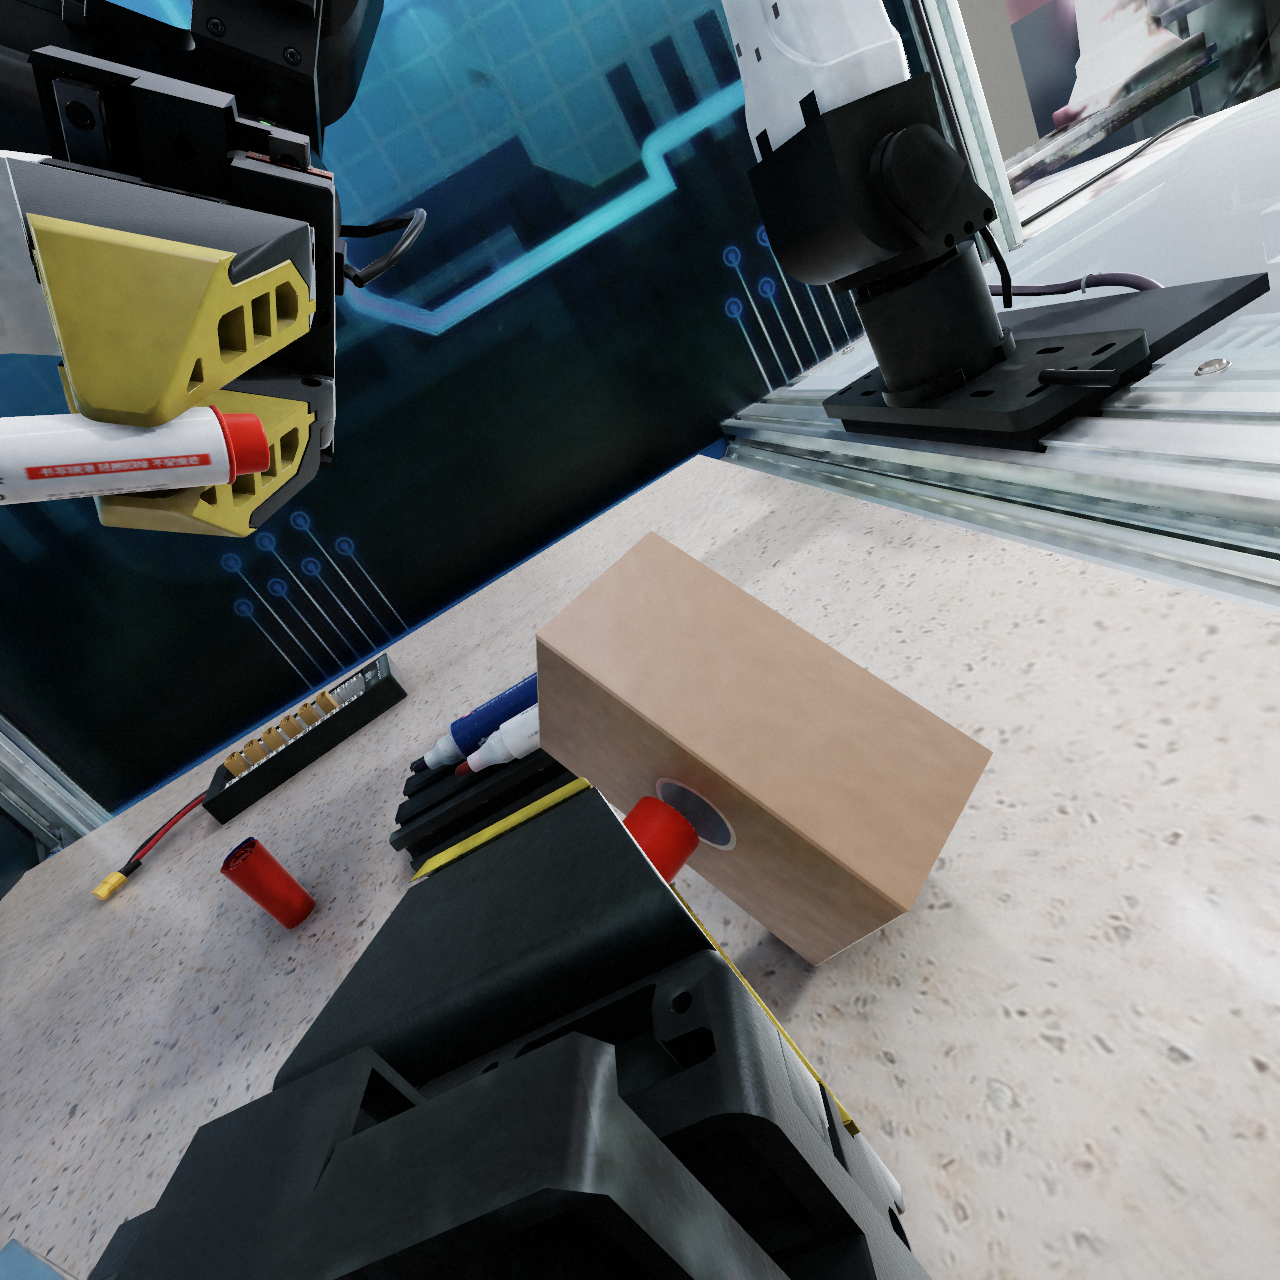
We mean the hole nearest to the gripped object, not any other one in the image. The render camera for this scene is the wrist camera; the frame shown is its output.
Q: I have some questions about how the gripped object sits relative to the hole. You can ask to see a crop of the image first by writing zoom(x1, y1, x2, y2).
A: zoom(580, 720, 760, 900)
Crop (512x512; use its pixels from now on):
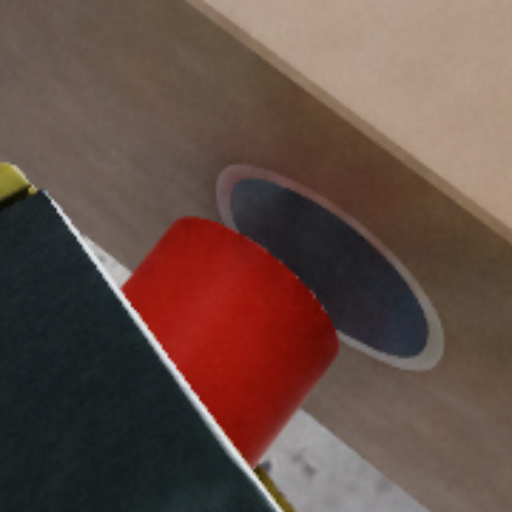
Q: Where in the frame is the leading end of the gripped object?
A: [254, 288]
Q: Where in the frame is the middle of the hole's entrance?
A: [326, 268]
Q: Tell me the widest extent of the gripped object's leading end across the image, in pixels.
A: 211 px
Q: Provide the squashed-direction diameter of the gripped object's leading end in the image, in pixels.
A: 75 px
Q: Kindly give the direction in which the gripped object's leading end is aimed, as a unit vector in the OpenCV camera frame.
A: [0.60, -0.62, 0.50]
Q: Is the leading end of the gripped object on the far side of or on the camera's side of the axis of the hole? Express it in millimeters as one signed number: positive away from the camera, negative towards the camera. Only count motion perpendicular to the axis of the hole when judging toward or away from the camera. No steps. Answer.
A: +2.8
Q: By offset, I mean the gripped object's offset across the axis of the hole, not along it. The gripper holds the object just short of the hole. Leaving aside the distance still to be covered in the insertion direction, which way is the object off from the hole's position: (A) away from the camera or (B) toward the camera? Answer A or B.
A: A
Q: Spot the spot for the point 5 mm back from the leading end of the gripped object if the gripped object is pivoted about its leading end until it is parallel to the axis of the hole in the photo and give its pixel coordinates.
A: [214, 339]
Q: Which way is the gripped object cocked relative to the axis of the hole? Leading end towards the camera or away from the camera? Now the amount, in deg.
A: away, 1°
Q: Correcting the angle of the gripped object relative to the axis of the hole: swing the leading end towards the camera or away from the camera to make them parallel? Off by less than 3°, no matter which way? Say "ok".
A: ok
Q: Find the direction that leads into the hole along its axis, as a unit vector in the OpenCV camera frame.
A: [0.61, -0.62, 0.49]
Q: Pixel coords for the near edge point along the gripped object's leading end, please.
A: [277, 257]
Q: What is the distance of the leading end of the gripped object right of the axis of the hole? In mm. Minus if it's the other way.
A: -3.3
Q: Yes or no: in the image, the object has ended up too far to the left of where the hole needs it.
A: Yes
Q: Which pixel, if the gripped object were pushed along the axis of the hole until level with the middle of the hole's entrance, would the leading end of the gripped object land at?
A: [284, 251]
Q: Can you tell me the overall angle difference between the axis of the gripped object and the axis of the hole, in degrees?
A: 1°
